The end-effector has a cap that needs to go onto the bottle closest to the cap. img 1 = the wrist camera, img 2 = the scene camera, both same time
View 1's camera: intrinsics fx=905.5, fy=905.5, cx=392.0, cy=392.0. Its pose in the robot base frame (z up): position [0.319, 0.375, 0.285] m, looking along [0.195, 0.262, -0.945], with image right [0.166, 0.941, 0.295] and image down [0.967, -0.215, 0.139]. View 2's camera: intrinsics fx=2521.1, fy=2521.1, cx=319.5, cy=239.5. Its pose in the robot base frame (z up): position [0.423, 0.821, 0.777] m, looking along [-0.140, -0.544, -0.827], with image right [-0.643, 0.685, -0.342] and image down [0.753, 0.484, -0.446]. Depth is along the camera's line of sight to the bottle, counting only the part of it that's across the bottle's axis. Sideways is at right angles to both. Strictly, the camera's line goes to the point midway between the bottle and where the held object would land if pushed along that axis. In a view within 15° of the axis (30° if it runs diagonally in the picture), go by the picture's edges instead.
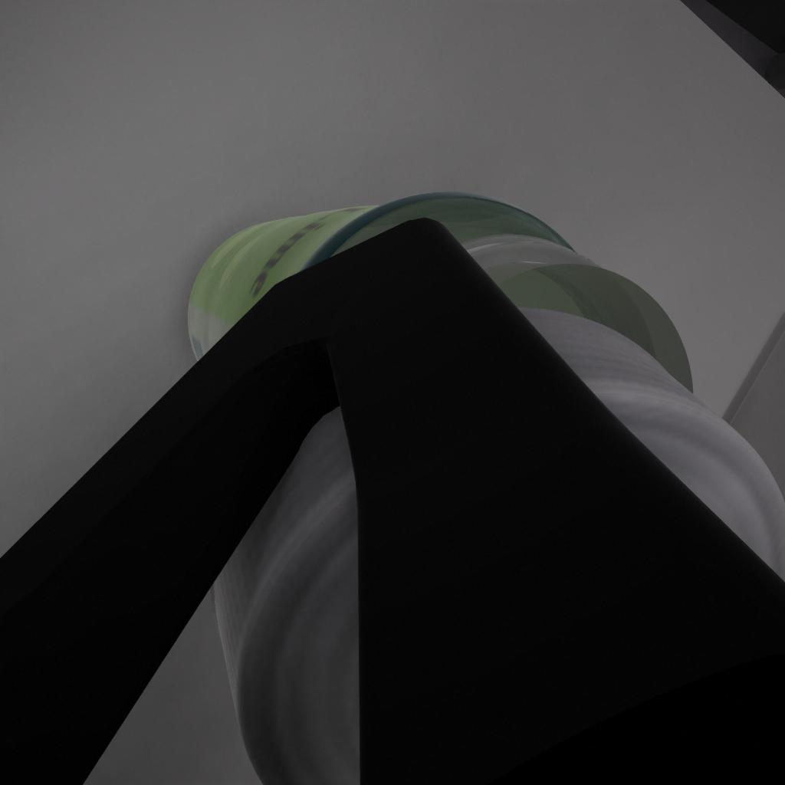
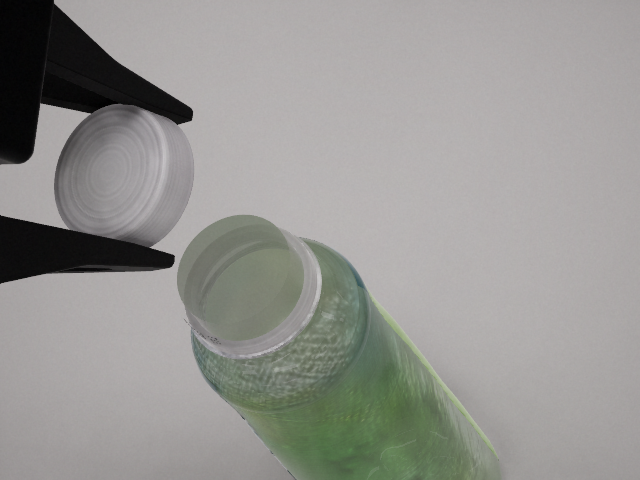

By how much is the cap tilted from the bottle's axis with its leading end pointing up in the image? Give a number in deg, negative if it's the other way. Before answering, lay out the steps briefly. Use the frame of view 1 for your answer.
Leading end at (470, 548)
10 mm back along its center line: (521, 633)
If it were straight, that would be at (526, 593)
The difference has a component of 40.3 px down in the image
At about 14.7 px/mm, that's 40.3 / 14.7 = 2.7 mm
Its tail end leans asin(2.7 / 10) = 16° that way, so its leading end points up in the image
So: 16
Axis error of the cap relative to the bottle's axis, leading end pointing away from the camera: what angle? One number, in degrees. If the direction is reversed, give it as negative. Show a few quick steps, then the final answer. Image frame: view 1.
Leading end at (470, 548)
10 mm back along its center line: (521, 633)
If it were straight, that would be at (526, 593)
The difference has a component of 17.2 px farther from the camera
At about 12.74 px/mm, that's 17.2 / 12.74 = 1.4 mm
Its tail end leans asin(1.4 / 10) = 8° that way, so its leading end points closer to the camera
So: -8
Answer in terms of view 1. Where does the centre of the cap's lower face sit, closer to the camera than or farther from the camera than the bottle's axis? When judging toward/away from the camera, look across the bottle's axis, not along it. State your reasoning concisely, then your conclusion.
View 1: leading end at (470, 548), bottle at (564, 414)
View 2: leading end at (136, 183), bottle at (232, 268)
Let g be the gap along the axis, d the offset away from view 1's camera, and s the offset downward in view 1
s ≈ 15.0 mm
In view 1 it looks -3.4 mm out along the axis: 0.49 g + 0.86 d - 0.13 s = -3.4
In view 2 it looks 35.4 mm out along the axis: 0.57 g - 0.73 d + 0.37 s = 35.4
Solving: g = 29.0 mm, d = -18.2 mm
So: closer
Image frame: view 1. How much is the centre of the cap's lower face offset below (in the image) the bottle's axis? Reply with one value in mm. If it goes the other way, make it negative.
15.0
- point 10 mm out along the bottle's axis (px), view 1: (610, 430)
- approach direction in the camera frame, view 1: [-0.30, -0.14, 0.95]
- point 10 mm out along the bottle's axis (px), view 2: (219, 253)
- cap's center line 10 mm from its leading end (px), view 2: (114, 174)
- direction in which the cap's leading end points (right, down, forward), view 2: [0.56, 0.23, 0.80]
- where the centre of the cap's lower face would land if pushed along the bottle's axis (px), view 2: (176, 229)
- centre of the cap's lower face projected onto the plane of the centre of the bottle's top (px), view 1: (370, 468)
